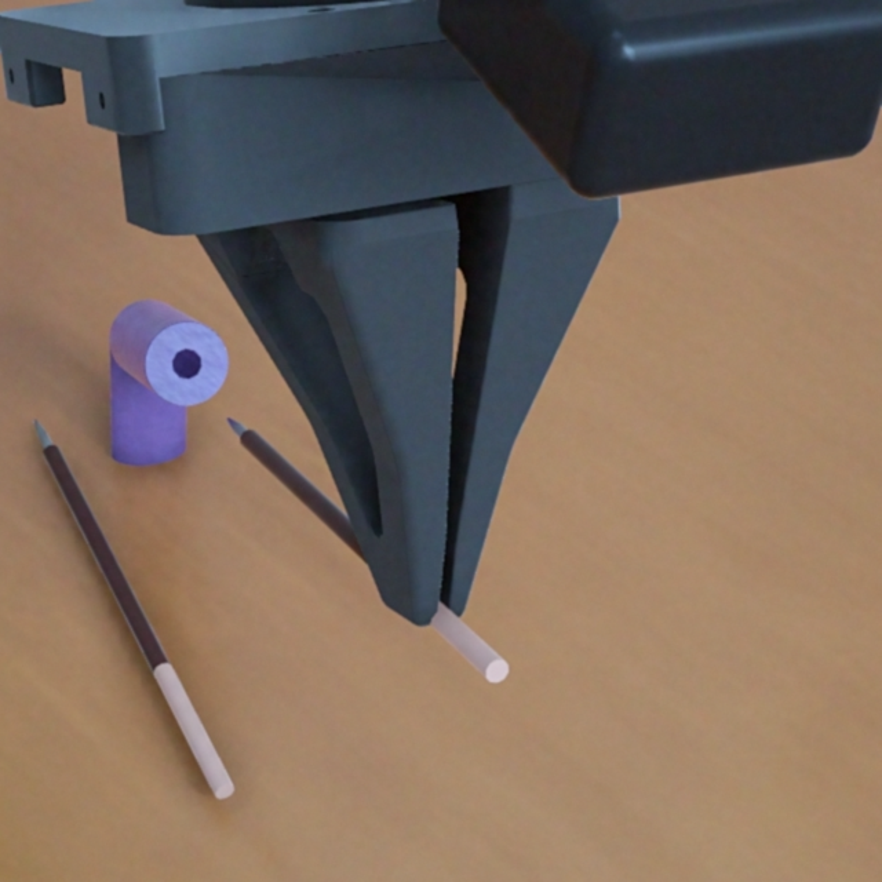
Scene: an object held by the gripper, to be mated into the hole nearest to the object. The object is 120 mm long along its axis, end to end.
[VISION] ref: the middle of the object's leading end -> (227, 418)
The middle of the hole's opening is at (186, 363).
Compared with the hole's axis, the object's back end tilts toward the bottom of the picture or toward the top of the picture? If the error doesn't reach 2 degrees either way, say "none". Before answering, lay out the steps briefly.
Leading end at (227, 418)
50 mm back along its center line: (324, 509)
If it were straight, that would be at (288, 461)
The difference has a component of 51.2 px toward the bottom of the picture
At about 5.54 px/mm, that's 51.2 / 5.54 = 9.2 mm
Its back end leans asin(9.2 / 50) = 11° that way, so its leading end points toward the top of the picture
=> down
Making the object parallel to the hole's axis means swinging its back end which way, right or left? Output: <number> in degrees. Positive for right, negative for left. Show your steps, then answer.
Leading end at (227, 418)
50 mm back along its center line: (324, 509)
If it were straight, that would be at (288, 461)
The difference has a component of 37.1 px right
At about 5.48 px/mm, that's 37.1 / 5.48 = 6.8 mm
Its back end leans asin(6.8 / 50) = 8° that way, so its leading end points left
=> -8
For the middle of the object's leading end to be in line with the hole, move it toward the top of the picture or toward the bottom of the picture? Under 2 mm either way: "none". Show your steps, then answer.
Leading end at (227, 418), hole at (186, 363)
Gap along the axis ≈ 17.6 mm
Pushed straight in, it lands at (209, 405)
Its miss has a component of 42.4 px toward the bottom of the picture
Scale that way ≈ 4.89 px/mm
Offset = 42.4 / 4.89 = 8.7 mm
=> up
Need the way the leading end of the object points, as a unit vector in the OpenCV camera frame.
[-0.42, -0.33, 0.84]
